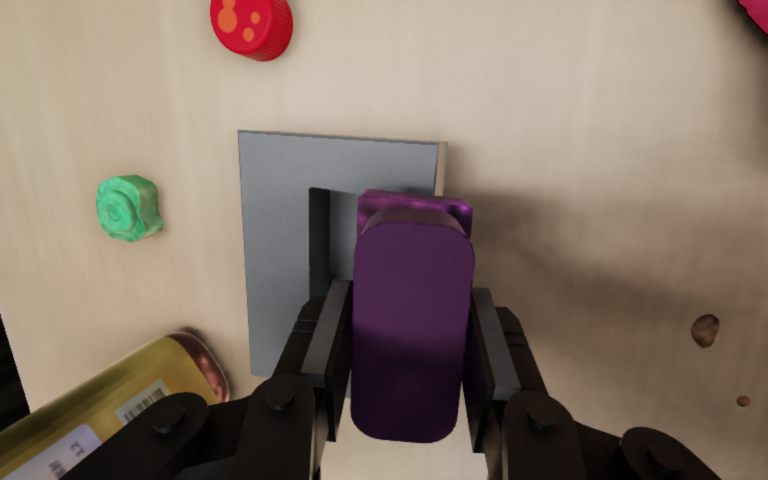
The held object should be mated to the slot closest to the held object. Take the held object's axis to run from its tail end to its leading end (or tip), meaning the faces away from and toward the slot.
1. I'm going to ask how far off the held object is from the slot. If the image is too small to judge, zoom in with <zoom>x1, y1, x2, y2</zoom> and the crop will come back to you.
<zoom>200, 70, 610, 480</zoom>
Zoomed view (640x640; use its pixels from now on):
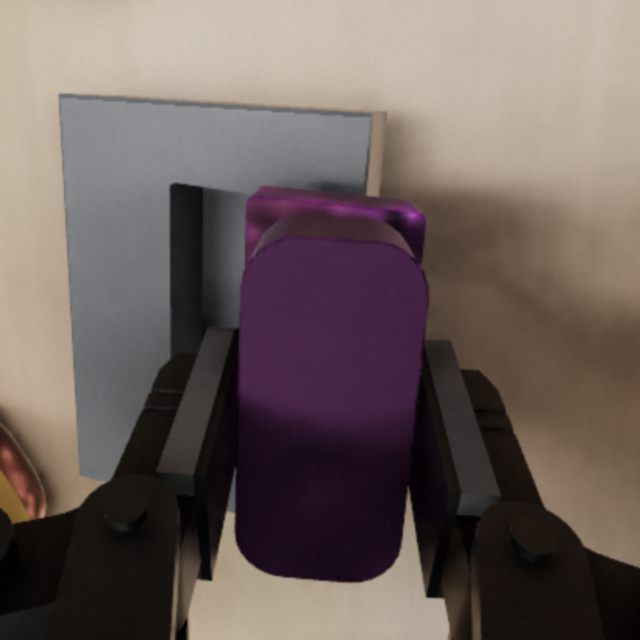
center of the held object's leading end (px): (325, 340)
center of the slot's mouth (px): (228, 317)
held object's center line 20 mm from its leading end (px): (325, 382)
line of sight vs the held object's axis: 22°
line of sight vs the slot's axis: 29°
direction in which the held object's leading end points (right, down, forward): [0.07, -0.26, 0.96]
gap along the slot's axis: 15.6 mm
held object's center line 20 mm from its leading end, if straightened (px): (303, 382)
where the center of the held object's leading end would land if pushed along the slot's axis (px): (338, 316)
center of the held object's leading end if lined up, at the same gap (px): (204, 341)

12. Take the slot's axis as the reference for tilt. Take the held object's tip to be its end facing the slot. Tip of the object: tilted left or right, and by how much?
Left by 11°

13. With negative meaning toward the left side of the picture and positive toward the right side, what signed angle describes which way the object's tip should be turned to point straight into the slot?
+11°

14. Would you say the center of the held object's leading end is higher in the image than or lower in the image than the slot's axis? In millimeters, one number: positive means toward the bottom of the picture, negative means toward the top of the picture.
-3.3
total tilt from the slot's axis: 11°
